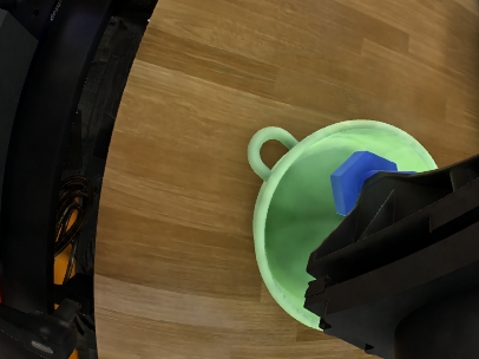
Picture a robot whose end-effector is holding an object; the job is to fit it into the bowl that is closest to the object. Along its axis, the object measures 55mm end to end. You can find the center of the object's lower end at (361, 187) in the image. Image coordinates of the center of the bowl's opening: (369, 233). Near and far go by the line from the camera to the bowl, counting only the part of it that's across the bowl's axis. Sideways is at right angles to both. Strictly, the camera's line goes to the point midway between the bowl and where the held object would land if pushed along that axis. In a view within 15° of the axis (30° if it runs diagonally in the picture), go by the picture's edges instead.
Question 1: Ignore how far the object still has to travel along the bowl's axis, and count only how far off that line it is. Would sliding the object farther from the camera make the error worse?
No

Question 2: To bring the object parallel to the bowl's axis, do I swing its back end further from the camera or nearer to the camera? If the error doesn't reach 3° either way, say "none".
none

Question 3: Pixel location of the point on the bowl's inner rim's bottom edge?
(344, 328)

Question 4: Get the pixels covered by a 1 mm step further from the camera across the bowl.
1.2

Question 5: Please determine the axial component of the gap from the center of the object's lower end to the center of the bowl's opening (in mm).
0.7

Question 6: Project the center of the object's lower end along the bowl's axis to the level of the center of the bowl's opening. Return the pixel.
(360, 187)
